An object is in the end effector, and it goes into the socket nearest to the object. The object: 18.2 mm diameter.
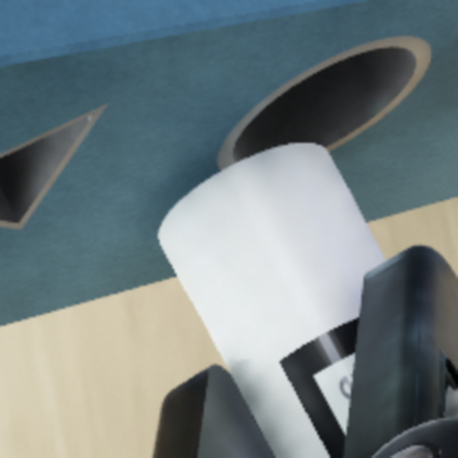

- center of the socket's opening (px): (325, 109)
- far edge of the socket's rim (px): (339, 140)
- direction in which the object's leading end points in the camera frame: [-0.46, -0.84, 0.30]
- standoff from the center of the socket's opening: 2.3 mm
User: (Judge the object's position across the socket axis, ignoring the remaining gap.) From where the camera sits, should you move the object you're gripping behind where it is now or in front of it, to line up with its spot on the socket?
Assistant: In front
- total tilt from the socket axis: 1 deg
